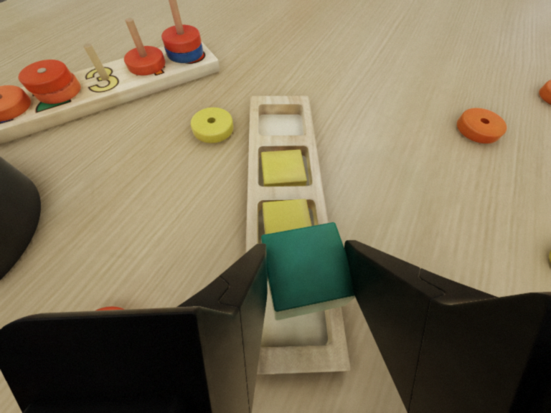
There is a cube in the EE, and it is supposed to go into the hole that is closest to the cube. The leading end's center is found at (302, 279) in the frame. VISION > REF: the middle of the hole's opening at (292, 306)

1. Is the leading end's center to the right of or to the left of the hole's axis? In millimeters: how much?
Right, 3 mm

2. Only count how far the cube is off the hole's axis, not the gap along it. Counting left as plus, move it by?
3 mm

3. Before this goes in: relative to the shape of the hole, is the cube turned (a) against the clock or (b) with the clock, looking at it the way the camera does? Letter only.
a

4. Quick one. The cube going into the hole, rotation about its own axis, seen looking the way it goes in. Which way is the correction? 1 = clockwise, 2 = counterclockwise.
1

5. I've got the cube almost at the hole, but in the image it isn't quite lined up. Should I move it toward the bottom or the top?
bottom

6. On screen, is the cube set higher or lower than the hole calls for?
higher

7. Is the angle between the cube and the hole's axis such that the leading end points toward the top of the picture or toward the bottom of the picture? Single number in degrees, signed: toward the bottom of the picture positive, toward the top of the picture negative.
0

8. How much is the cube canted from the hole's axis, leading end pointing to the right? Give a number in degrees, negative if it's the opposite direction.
+1

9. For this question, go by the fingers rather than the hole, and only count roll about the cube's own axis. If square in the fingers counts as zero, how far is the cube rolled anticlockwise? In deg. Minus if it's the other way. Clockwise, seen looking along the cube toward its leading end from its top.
+9

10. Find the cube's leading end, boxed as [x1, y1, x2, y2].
[263, 242, 346, 321]

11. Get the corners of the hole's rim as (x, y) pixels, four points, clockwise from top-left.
(256, 272), (324, 270), (333, 345), (256, 347)

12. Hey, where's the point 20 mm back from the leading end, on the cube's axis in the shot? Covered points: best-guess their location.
(306, 265)

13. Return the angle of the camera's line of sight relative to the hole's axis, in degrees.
11 degrees

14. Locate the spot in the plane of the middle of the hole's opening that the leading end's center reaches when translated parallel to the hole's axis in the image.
(297, 291)
